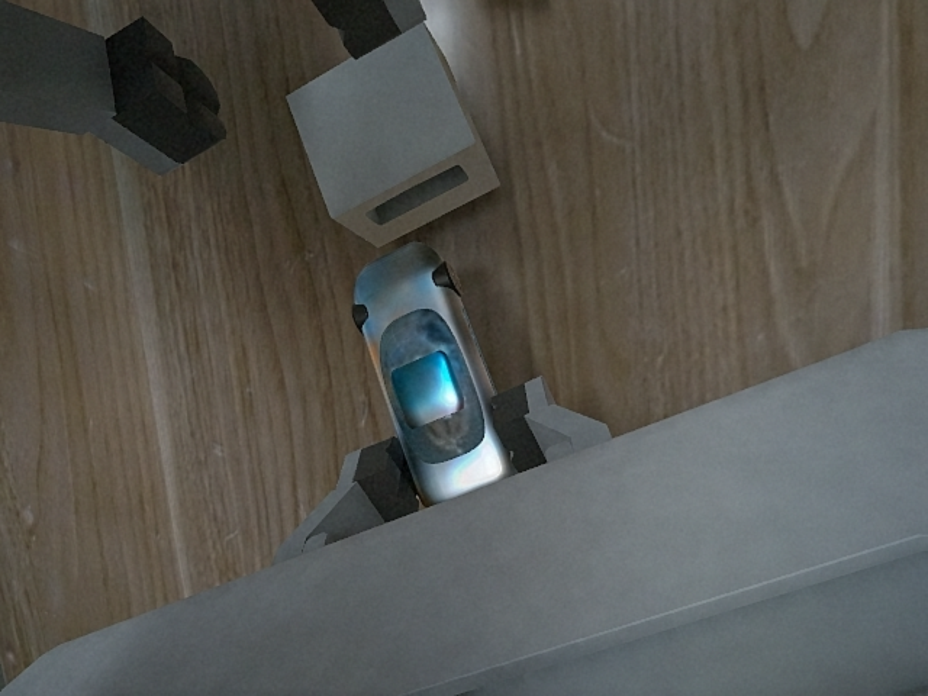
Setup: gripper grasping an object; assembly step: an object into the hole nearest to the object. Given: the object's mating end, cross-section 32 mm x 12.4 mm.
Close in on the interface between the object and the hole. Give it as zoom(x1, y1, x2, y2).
zoom(80, 140, 610, 670)
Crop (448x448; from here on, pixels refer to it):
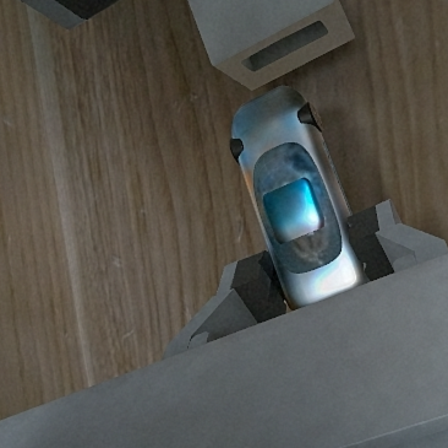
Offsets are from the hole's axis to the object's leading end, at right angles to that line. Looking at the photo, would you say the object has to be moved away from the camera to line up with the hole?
Yes
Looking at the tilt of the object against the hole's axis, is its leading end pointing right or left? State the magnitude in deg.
right, 1°
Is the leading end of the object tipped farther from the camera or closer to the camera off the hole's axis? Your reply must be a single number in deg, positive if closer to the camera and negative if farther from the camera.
-1
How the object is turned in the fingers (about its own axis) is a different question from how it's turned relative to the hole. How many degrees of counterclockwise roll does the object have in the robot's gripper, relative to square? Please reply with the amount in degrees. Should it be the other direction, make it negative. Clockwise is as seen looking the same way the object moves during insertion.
2
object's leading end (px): x=261, y=95
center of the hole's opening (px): x=284, y=46
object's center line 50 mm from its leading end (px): x=309, y=228
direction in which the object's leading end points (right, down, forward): [-0.34, -0.91, 0.21]
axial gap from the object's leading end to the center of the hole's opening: 16 mm
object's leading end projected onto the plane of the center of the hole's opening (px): x=246, y=57
